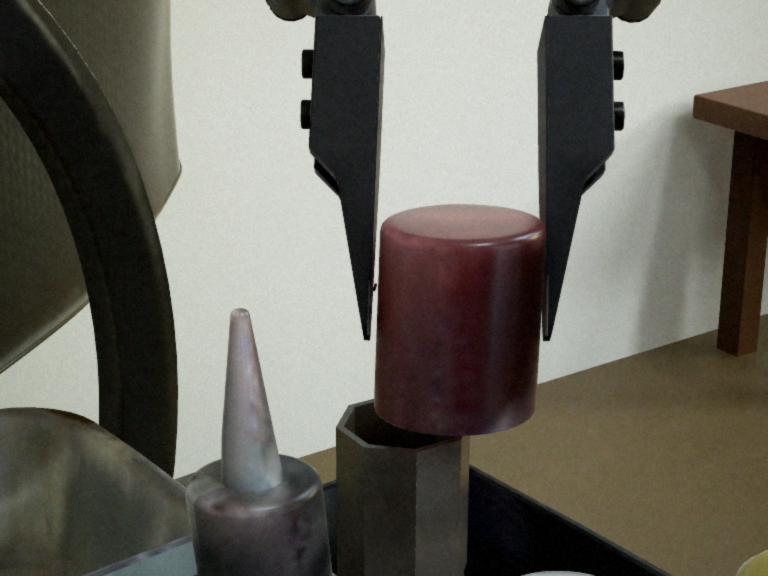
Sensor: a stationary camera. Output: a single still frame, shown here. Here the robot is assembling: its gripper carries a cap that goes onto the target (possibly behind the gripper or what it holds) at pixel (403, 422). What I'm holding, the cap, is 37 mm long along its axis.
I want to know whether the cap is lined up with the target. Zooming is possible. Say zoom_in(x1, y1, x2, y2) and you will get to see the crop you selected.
zoom_in(210, 100, 640, 530)
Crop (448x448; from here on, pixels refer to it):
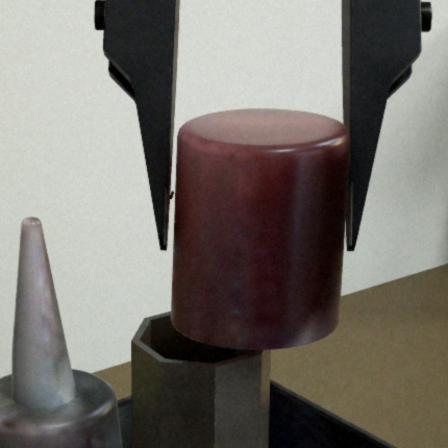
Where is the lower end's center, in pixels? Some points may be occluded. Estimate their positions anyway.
[255, 320]
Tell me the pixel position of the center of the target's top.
[201, 335]
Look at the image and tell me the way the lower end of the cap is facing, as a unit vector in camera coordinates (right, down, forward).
[-0.01, 0.96, 0.27]
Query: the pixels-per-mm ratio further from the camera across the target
2.3
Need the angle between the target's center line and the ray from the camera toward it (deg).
64°
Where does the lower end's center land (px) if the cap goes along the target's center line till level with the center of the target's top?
[254, 350]
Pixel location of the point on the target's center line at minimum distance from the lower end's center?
[201, 306]
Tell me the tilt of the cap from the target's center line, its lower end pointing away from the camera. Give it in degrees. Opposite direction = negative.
-5
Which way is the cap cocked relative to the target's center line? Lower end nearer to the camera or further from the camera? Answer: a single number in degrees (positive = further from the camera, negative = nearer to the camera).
-5
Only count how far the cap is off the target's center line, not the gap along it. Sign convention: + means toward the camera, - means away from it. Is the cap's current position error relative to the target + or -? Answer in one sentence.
The error is +.
